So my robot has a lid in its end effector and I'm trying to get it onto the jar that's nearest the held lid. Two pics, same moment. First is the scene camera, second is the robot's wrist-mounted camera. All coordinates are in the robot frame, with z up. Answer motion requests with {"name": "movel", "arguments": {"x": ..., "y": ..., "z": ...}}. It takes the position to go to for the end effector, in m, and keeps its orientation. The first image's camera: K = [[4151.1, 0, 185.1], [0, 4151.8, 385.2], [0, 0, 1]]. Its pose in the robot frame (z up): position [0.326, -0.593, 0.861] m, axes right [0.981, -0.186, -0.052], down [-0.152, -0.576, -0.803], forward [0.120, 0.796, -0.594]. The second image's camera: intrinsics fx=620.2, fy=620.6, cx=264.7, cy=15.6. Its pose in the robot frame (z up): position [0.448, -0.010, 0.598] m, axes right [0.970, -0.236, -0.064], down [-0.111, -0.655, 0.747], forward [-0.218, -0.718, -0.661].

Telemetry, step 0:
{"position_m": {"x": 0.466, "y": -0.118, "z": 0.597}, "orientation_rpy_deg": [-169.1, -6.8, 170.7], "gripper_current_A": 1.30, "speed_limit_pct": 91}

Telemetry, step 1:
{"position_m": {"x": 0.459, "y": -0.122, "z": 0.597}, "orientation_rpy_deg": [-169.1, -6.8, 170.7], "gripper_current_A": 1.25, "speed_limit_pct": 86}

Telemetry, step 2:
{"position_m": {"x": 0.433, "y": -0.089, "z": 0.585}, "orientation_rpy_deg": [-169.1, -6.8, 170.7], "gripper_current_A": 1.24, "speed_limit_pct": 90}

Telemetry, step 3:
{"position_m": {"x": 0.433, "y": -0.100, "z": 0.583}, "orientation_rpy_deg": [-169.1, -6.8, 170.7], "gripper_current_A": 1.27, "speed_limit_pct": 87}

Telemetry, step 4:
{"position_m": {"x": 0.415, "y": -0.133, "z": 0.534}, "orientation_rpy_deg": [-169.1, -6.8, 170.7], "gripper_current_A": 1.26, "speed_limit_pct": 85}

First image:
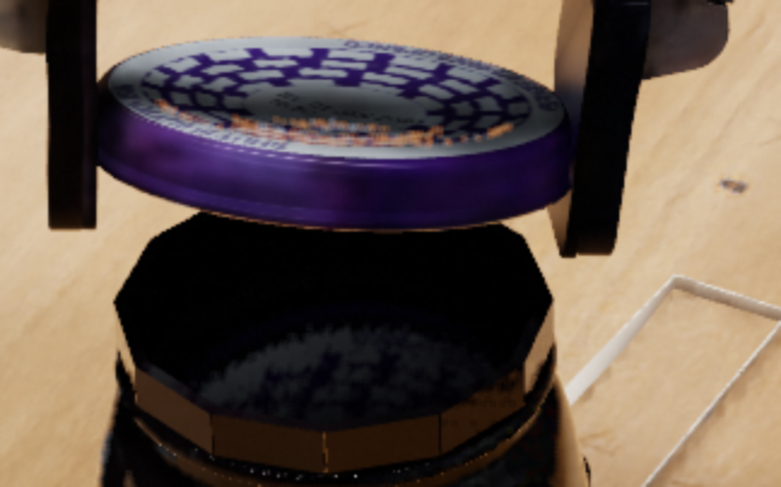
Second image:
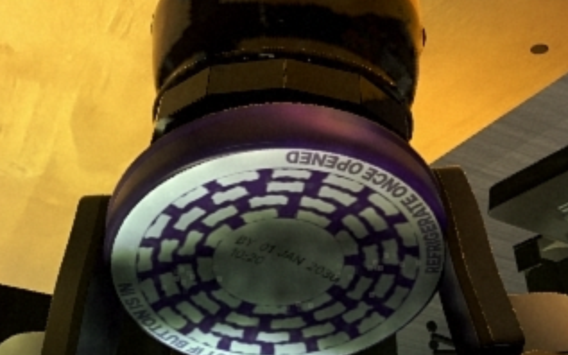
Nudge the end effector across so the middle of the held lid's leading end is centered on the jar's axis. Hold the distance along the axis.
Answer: {"name": "movel", "arguments": {"x": 0.413, "y": -0.139, "z": 0.534}}
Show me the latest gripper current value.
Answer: 1.26 A
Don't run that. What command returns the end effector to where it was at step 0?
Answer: {"name": "movel", "arguments": {"x": 0.466, "y": -0.118, "z": 0.597}}
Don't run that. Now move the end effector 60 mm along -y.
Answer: {"name": "movel", "arguments": {"x": 0.415, "y": -0.193, "z": 0.534}}
